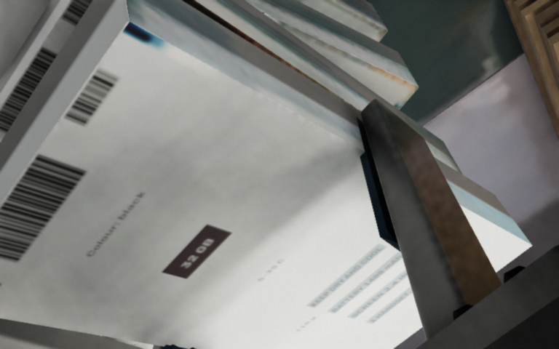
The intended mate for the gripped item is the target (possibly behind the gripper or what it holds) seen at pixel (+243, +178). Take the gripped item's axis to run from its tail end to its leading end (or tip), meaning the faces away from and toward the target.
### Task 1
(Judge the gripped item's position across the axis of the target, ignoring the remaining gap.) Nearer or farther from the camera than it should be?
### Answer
nearer
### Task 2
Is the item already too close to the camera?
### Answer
Yes
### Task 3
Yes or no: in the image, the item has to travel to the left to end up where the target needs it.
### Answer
Yes
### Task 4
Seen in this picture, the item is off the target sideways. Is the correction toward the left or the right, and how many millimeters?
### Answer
Toward the left, 4 mm
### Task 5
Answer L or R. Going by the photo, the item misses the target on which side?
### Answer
R
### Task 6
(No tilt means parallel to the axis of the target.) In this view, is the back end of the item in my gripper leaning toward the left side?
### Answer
No
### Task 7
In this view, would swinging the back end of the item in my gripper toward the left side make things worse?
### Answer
No
